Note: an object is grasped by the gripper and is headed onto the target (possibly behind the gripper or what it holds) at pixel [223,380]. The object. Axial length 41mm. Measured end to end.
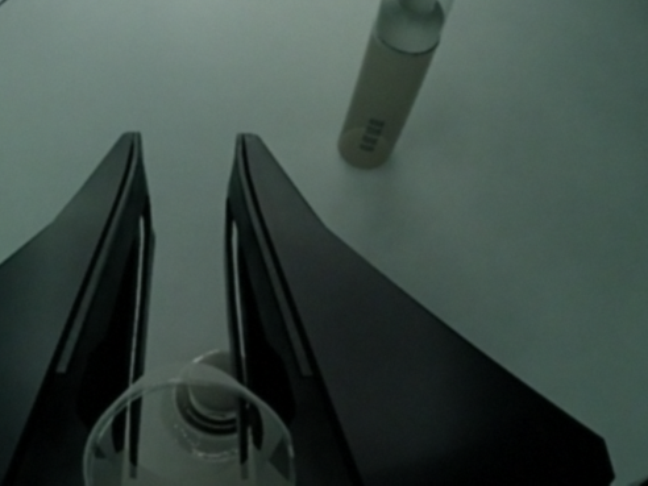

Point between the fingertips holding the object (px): (185, 161)
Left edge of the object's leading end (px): (118, 419)
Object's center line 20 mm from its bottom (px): (188, 441)
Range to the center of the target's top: 11.2 cm
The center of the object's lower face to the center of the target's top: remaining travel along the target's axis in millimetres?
Hard to tell when looking along the axis: roughly 0 to 9 mm. A side view would help.
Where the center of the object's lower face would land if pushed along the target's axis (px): (187, 424)
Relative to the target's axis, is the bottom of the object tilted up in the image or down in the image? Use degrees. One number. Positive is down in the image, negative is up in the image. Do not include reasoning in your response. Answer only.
-14
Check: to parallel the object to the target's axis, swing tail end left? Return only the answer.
Yes
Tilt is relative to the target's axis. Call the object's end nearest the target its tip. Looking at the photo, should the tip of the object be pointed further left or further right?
It should be pointed further right.
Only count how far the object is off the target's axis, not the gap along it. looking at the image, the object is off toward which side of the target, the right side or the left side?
the left side
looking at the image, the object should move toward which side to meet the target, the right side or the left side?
the right side
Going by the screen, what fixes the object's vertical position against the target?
Bring it higher
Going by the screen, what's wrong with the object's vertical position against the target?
It's low
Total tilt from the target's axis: 14°
